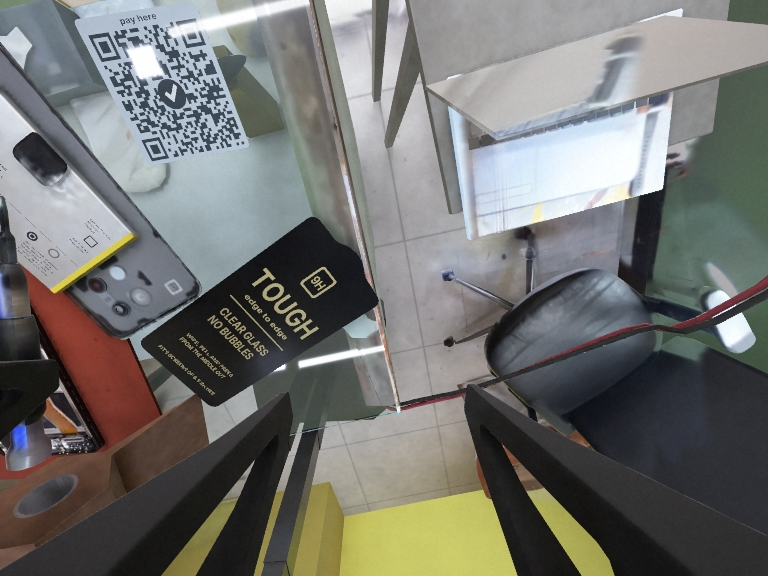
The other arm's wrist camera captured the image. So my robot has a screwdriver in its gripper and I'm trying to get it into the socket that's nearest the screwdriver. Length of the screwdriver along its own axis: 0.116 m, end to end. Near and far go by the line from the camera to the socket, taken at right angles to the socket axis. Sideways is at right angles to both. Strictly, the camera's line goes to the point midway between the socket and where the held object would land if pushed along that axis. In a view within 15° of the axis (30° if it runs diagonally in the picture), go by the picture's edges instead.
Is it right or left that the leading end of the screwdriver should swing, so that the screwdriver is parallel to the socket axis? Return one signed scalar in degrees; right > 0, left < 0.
9.7
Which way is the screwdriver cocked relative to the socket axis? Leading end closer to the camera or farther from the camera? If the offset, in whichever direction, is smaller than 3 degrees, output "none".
closer
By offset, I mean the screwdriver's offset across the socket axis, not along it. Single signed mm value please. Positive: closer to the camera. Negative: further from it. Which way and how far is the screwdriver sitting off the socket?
-2
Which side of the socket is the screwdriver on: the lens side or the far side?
the far side
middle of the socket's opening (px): x=47, y=494
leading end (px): x=30, y=460
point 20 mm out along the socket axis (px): x=32, y=464
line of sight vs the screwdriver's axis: 58.8 degrees
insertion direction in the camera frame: [-0.09, 0.94, 0.32]
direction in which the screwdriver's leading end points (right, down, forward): [-0.10, 0.99, 0.14]
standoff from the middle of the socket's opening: 21 mm
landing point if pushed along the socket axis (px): x=46, y=491
